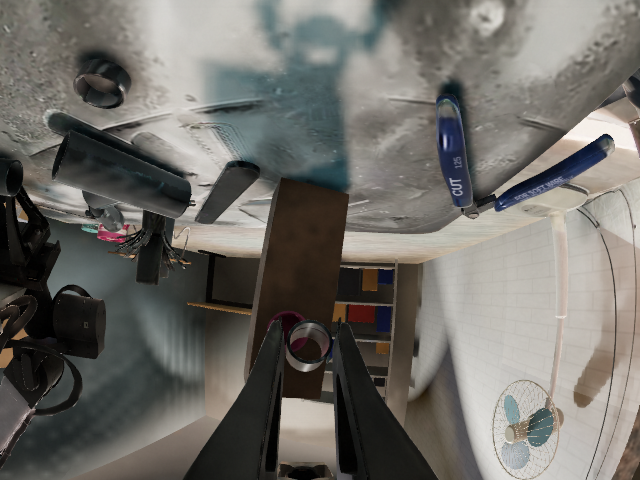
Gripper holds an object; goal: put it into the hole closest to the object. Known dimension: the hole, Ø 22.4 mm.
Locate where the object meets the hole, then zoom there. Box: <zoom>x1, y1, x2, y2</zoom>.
<zoom>240, 280, 360, 400</zoom>
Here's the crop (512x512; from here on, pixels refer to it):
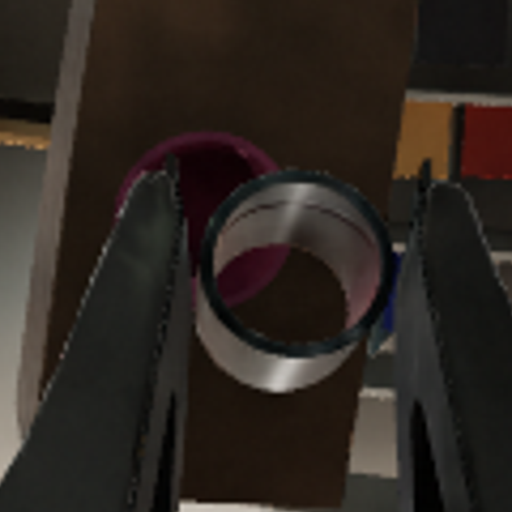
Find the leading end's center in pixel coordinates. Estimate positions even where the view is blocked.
(277,311)
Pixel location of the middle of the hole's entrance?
(205,222)
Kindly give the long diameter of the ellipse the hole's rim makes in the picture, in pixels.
164 px
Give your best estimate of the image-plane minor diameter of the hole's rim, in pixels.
158 px
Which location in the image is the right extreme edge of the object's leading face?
(358,303)
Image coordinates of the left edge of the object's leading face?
(194,318)
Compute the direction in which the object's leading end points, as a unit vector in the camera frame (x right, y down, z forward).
[-0.13, 0.57, 0.81]
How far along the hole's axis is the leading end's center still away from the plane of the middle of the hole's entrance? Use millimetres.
26 mm
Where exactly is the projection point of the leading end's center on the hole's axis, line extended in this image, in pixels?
(249,261)
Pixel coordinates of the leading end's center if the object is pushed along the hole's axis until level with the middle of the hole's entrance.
(229,265)
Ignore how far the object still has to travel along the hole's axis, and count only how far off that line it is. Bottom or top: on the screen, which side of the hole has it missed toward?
bottom
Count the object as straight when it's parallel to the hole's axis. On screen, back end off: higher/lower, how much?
Higher, 26°
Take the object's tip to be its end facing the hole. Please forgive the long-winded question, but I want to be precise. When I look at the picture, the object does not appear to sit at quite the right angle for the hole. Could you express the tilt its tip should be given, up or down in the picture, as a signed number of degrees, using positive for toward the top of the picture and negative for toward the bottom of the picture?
+26°
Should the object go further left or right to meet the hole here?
left
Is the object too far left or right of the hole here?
right
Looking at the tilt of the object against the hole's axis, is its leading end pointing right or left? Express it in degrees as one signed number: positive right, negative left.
8
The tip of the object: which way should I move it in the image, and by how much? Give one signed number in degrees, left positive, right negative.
8°
